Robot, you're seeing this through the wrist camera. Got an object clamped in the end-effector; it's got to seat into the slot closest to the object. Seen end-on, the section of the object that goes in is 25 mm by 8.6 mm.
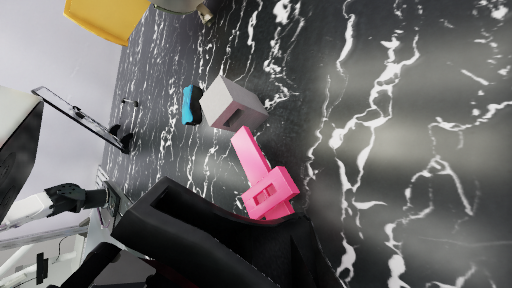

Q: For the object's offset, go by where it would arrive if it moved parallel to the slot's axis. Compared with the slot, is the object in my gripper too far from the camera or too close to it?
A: It's too far from the camera.
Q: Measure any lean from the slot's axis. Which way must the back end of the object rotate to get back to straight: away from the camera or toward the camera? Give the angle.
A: Away from the camera, 5°
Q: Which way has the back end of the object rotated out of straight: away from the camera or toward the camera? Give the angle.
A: Toward the camera, 5°
